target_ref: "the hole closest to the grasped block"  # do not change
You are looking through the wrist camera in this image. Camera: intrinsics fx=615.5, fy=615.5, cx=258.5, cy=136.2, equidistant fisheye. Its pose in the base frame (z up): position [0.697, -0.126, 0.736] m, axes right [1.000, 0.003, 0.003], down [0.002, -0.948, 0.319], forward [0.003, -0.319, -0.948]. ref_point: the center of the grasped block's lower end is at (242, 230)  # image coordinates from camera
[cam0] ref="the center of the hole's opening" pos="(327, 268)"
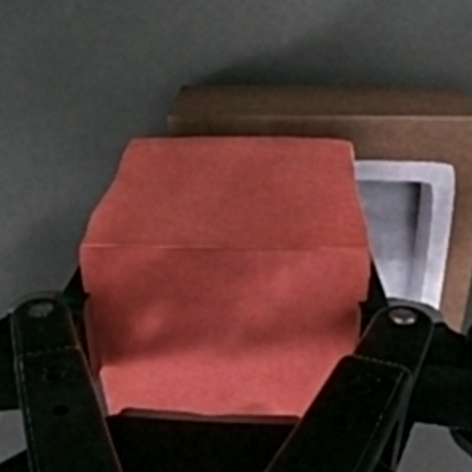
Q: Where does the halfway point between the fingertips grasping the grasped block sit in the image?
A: (235, 273)
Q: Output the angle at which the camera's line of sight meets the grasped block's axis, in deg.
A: 29.9°
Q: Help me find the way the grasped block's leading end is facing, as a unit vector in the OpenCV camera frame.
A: [0.01, -0.36, 0.93]
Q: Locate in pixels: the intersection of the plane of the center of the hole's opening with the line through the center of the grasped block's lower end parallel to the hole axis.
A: (243, 221)
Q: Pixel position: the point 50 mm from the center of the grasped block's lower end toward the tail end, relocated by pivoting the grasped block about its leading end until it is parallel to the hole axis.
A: (238, 328)
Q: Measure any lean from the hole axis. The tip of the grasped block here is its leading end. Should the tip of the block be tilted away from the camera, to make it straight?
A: Yes
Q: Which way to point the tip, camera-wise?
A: Away from the camera.
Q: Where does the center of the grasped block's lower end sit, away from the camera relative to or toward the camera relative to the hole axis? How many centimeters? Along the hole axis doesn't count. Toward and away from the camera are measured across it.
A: toward, 2.0 cm
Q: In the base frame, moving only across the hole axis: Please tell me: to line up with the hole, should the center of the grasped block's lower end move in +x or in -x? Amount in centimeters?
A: +x, 2.7 cm
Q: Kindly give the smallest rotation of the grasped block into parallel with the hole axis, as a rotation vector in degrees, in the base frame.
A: [-2, 1, 0]
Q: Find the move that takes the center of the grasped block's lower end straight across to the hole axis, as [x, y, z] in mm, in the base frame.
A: [27.0, -17.1, 0.0]
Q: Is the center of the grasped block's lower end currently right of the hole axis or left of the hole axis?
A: left
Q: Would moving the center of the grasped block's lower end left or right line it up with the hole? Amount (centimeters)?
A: right, 2.5 cm
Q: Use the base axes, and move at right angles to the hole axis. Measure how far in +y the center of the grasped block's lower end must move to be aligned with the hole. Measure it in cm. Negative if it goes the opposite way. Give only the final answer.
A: -1.7
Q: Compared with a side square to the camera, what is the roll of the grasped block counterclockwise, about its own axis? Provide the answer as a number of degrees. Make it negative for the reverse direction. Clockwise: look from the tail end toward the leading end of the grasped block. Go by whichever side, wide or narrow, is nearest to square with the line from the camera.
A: 3.9
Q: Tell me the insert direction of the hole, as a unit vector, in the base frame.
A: [0.00, 0.00, -1.00]
